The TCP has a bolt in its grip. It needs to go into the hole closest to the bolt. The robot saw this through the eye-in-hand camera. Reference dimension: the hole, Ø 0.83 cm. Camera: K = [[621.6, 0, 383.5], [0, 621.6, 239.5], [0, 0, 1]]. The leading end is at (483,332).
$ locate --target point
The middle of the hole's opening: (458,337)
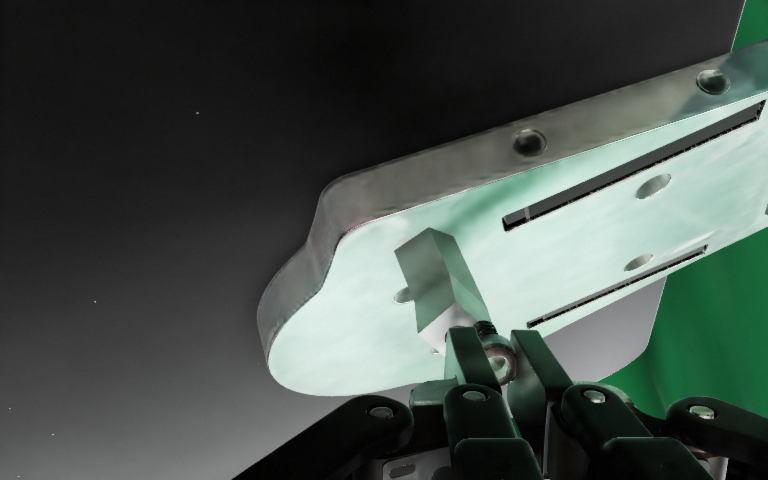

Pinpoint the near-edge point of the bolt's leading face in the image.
(480,320)

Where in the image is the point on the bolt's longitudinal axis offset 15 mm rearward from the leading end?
(491,353)

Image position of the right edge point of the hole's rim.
(472,334)

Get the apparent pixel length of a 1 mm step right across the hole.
3.4

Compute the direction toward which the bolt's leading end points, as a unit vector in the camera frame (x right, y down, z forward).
[0.02, -0.22, 0.98]

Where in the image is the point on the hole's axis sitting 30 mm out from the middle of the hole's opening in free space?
(472,401)

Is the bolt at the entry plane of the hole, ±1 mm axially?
yes

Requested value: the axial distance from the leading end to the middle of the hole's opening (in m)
0.0008

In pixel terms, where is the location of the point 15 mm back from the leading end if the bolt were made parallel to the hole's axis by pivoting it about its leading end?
(491,361)

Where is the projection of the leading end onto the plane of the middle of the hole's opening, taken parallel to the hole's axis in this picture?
(483,331)

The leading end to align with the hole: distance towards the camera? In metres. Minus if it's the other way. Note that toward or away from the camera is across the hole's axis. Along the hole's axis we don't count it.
-0.0003

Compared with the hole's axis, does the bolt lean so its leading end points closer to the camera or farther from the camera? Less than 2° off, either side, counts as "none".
farther
